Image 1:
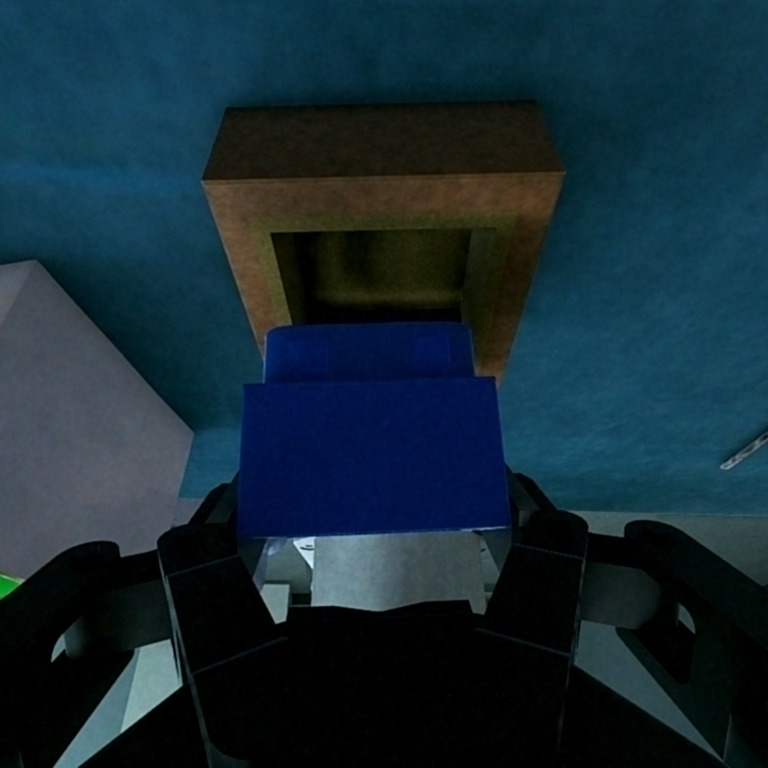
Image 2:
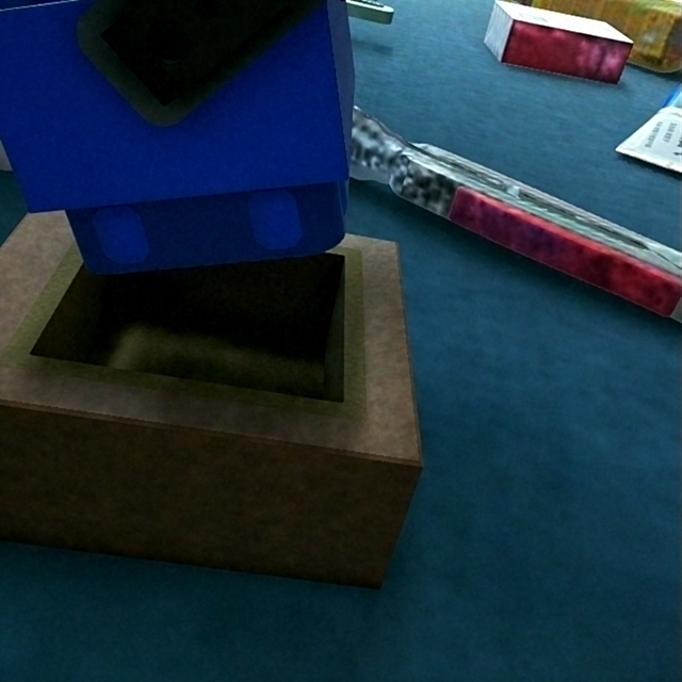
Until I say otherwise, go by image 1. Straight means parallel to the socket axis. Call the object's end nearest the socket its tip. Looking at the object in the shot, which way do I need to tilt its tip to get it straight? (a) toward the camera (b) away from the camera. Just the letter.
b
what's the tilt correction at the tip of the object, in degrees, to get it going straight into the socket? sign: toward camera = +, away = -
-18°
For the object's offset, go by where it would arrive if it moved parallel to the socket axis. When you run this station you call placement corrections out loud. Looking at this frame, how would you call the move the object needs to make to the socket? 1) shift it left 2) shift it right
2
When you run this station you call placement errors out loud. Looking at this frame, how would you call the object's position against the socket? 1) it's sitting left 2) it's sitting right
1
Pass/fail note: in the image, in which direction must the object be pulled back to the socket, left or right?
Right
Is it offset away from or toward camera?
Toward
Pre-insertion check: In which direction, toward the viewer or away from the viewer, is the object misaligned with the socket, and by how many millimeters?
Toward the viewer, 1 mm
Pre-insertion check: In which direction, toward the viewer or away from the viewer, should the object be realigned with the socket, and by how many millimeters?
Away from the viewer, 1 mm
